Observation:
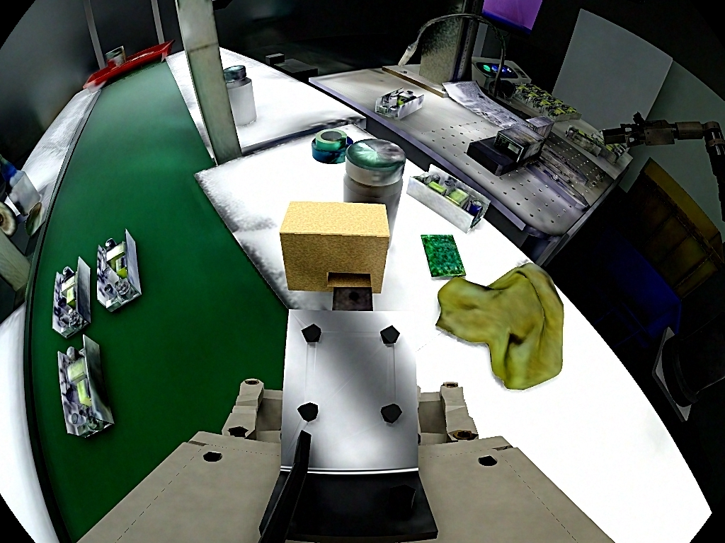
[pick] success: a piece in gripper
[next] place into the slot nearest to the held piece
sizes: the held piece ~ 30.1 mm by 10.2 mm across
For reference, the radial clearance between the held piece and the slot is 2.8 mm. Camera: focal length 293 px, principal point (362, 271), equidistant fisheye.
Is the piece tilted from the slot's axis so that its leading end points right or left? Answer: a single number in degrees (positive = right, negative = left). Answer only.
0

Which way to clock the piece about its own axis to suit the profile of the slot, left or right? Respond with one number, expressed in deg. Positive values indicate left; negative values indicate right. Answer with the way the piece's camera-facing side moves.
-2

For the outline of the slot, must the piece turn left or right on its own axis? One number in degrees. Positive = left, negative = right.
-2

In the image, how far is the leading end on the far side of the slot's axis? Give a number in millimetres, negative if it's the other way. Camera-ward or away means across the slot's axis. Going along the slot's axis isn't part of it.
+8.2

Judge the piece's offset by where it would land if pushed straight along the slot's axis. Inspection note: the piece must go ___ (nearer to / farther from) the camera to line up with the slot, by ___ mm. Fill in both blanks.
Nearer to, 8.2 mm

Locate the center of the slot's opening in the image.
(349, 280)

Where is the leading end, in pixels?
(352, 291)

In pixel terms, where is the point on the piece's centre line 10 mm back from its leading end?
(352, 300)

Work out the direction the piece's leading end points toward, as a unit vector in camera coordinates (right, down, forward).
[-0.02, -0.68, 0.73]

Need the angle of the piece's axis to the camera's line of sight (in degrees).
47°

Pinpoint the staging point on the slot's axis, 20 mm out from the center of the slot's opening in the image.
(348, 299)

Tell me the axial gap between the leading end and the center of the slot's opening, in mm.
4.3 mm

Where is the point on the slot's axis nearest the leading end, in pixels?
(349, 284)

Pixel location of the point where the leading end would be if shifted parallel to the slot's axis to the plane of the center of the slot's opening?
(352, 287)
